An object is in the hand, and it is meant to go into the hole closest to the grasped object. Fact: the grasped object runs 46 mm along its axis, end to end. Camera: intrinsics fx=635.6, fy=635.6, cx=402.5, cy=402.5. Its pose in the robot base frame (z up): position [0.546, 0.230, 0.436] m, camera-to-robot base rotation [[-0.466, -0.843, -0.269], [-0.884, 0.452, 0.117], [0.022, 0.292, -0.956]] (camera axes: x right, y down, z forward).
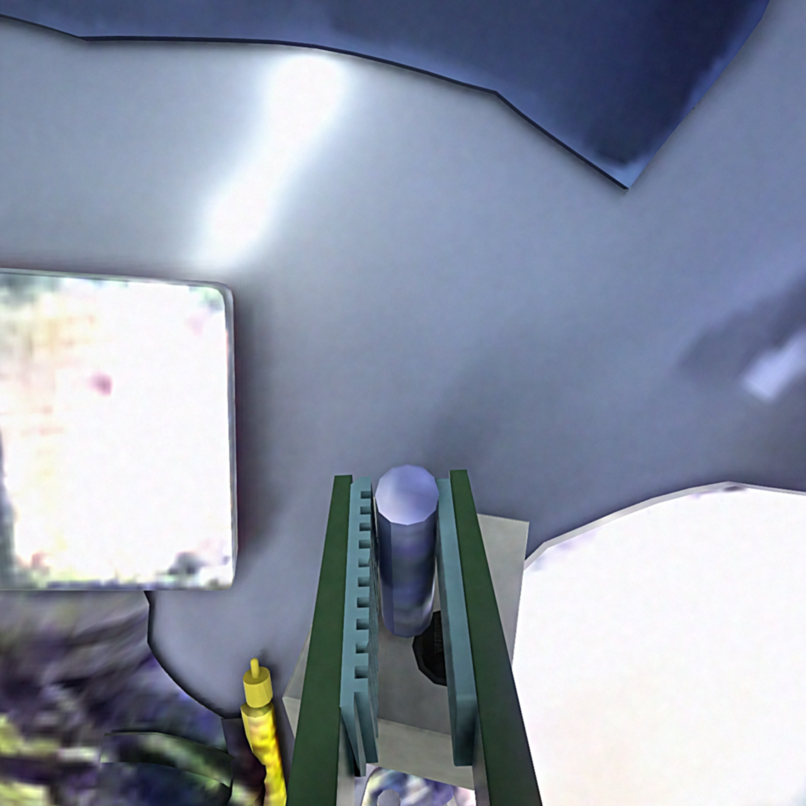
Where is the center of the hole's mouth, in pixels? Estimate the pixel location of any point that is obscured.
(452, 645)
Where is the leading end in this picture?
(407, 615)
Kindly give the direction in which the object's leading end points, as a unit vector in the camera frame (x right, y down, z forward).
[0.01, 0.75, 0.67]
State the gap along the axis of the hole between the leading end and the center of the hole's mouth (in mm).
14.4
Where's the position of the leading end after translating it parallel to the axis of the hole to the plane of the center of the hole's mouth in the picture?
(409, 647)
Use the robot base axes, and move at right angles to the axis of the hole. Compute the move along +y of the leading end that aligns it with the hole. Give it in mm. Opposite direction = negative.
-9.8
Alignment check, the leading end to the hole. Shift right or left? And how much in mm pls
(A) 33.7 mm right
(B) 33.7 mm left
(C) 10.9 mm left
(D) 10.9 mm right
D
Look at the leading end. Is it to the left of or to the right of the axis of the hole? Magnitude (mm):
10.9 mm left
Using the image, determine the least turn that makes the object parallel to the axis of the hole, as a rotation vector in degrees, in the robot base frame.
[1, 3, 1]
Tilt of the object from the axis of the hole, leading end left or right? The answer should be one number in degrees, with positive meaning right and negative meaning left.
-1
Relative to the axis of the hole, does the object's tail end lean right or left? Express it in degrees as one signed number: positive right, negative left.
1
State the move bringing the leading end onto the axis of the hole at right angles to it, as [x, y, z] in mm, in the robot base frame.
[-4.7, -9.8, 0.2]
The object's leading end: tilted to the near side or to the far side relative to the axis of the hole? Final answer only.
Far side
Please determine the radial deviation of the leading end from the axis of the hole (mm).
10.9
